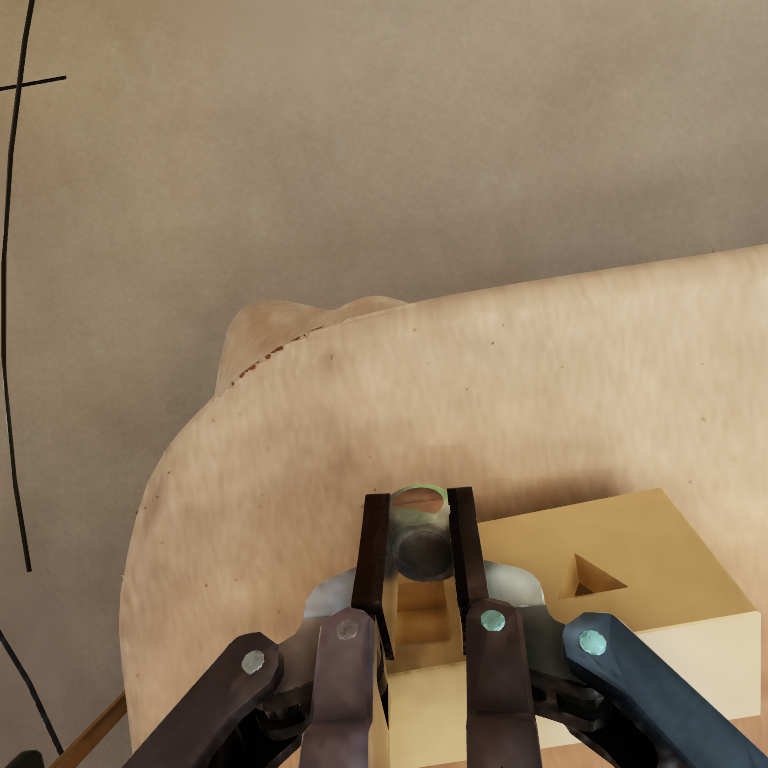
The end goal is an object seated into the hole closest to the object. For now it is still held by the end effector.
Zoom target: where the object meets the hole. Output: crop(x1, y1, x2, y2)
crop(310, 450, 590, 730)
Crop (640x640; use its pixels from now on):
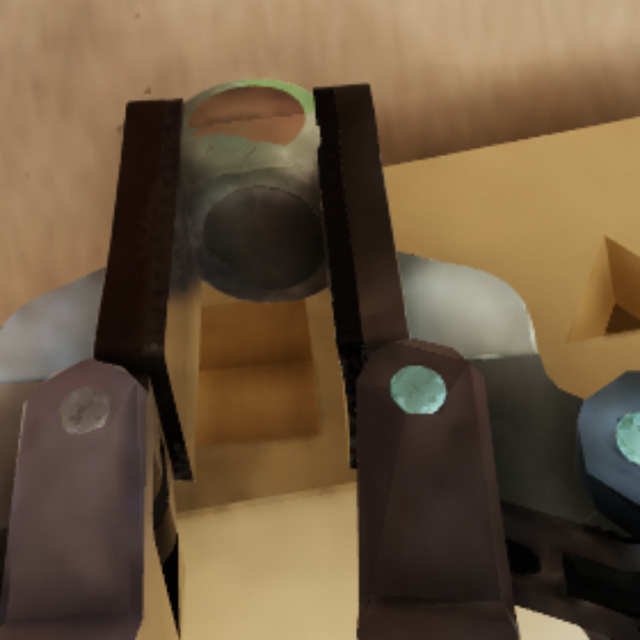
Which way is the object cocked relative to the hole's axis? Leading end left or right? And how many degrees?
left, 1°
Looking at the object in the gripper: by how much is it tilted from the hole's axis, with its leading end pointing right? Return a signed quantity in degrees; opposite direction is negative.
-1
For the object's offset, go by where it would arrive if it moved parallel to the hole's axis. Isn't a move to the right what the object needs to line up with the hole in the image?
No
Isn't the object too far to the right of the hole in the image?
Yes
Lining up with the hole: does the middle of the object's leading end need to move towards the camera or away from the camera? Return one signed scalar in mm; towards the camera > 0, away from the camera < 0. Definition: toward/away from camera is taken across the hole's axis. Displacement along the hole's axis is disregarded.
1.0
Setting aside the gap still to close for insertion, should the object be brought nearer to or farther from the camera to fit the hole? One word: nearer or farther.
nearer
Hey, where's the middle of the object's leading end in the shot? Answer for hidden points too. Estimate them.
[274, 251]
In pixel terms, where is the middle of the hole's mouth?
[225, 369]
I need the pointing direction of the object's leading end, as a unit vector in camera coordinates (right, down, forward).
[0.22, 0.90, 0.37]
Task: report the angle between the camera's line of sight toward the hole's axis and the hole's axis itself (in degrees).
47°
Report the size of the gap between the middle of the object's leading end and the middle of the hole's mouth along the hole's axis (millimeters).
14.4 mm
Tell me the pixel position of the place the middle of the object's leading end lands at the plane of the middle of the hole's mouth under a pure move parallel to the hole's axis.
[298, 341]
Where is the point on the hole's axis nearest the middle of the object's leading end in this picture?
[198, 279]
